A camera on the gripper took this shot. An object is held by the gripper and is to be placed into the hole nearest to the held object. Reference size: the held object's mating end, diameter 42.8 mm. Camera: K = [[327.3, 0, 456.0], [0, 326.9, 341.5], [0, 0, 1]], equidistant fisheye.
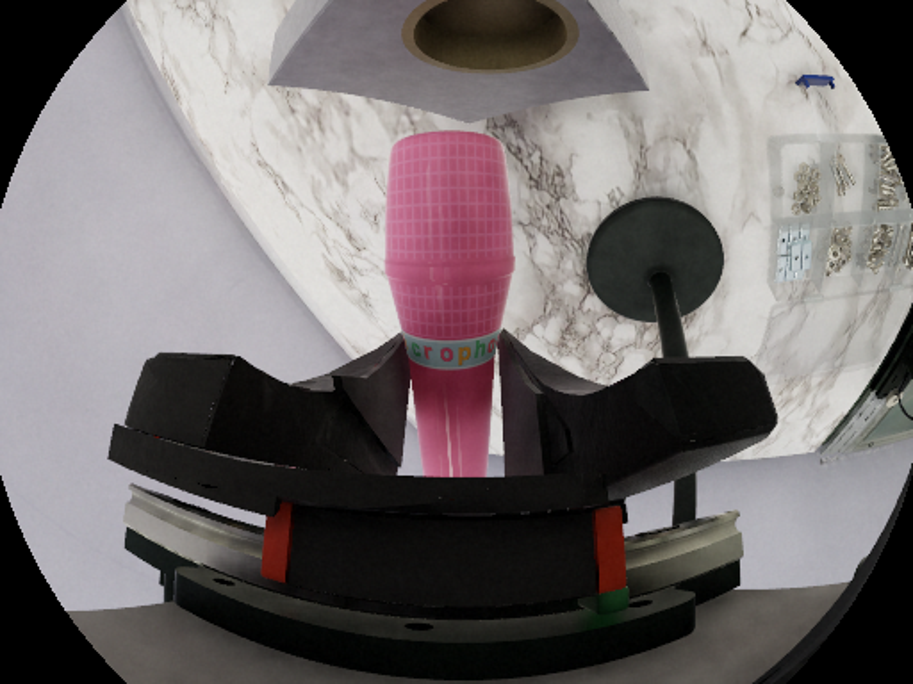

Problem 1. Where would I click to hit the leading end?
(447, 141)
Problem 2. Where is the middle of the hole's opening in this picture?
(490, 37)
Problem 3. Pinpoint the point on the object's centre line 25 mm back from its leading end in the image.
(448, 208)
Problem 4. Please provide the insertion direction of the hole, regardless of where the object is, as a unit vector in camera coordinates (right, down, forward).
[-0.02, -0.95, -0.31]
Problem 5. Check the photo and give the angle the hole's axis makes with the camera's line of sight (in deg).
55
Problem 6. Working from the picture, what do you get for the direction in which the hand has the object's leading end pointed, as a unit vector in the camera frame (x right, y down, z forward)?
[-0.02, -0.92, -0.38]
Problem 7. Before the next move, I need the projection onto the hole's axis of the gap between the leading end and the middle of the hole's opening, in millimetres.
26
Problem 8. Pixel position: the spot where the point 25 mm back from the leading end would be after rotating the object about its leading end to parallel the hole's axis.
(448, 208)
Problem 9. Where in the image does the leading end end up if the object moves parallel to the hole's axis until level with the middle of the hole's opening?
(445, 79)
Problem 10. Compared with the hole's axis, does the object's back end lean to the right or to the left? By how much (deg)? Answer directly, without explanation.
0 deg
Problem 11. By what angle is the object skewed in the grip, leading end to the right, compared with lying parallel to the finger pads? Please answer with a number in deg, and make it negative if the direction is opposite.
-1
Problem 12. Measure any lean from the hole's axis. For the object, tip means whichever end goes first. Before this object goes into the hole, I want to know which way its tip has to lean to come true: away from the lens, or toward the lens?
Away from the lens
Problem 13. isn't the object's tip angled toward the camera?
yes
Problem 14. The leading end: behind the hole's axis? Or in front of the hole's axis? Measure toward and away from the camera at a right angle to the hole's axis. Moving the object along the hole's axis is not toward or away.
behind
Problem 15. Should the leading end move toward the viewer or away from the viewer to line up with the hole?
toward
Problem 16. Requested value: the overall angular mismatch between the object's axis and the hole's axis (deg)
4
